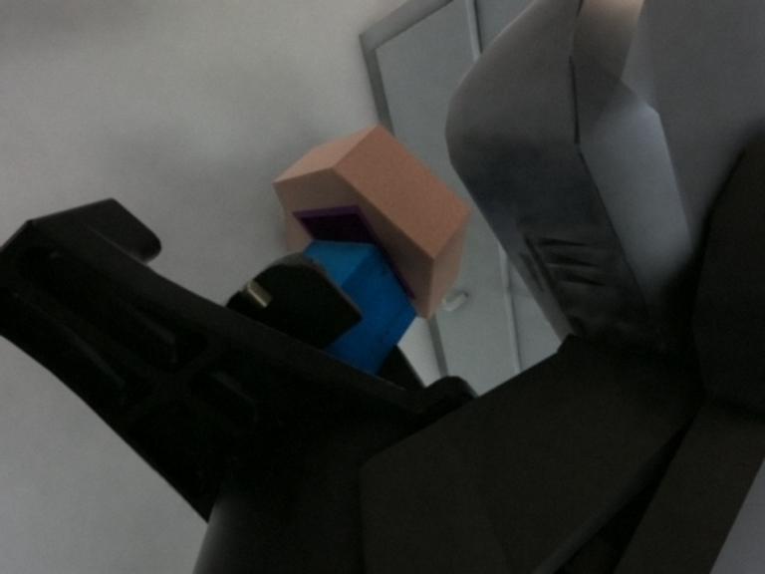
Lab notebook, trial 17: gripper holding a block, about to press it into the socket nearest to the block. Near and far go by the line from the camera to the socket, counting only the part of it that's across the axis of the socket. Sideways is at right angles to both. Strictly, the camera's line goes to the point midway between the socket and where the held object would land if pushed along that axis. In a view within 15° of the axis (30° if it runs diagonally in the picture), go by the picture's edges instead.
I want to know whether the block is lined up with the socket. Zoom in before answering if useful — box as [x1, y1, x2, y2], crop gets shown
[260, 190, 470, 400]
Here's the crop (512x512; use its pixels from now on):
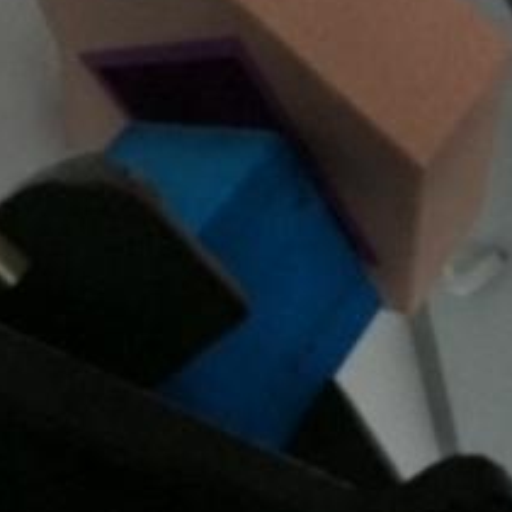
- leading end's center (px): (256, 209)
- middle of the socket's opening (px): (225, 157)
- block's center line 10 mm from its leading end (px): (228, 244)
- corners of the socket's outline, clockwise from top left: (95, 67), (236, 55), (361, 251), (217, 226)
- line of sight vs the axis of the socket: 64.9°
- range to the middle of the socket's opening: 17.2 cm
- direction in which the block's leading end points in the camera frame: [0.55, -0.72, 0.41]
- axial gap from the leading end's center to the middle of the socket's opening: 3.1 mm
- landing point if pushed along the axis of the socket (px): (264, 199)
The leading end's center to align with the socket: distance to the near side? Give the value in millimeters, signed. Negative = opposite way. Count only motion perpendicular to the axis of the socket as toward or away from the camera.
3.2
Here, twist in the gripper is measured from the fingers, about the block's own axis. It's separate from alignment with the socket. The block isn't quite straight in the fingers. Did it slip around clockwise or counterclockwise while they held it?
It slipped around clockwise, 14.0 degrees.
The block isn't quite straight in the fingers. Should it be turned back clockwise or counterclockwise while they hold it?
It should be turned back counterclockwise, 14.0 degrees.
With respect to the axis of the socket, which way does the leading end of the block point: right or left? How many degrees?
left, 0.6°
